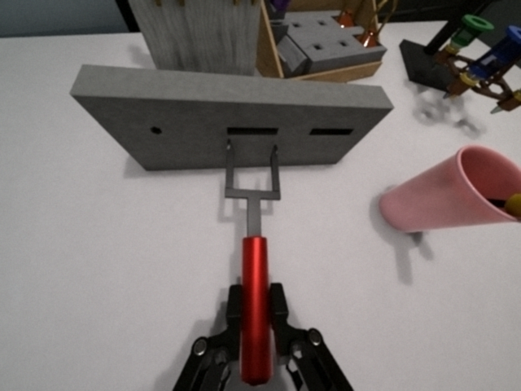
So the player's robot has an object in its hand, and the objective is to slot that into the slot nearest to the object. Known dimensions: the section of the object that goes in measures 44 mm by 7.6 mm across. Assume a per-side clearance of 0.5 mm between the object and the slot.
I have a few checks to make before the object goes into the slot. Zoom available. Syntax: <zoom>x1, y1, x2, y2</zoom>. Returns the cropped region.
<zoom>150, 90, 430, 370</zoom>
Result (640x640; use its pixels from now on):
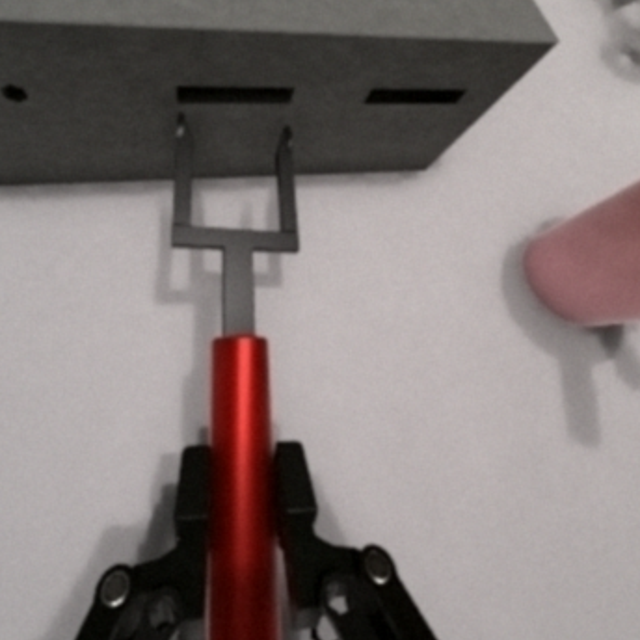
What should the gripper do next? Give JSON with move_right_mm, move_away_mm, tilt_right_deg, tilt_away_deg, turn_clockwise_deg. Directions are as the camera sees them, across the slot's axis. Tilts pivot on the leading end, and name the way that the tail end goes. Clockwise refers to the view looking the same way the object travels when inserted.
{"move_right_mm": 1.9, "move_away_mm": -5.7, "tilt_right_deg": 6, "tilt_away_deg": -1, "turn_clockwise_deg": -5}
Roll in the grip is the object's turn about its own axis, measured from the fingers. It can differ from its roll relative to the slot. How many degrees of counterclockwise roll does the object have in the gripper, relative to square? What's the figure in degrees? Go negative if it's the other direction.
-8
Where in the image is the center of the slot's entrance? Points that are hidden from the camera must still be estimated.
(236, 95)
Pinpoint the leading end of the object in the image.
(235, 121)
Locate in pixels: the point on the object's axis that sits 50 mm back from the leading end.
(237, 241)
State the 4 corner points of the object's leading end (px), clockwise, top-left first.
(178, 109), (290, 124), (287, 131), (177, 117)
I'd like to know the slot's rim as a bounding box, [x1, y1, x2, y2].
[175, 86, 295, 103]
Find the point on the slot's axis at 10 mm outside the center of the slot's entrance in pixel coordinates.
(239, 116)
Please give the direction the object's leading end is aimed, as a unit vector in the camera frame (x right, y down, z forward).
[-0.03, -0.94, 0.35]
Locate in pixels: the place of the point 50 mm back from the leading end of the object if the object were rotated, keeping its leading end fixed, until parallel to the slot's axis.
(252, 239)
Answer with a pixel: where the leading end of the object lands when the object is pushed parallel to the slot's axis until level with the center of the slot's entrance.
(233, 106)
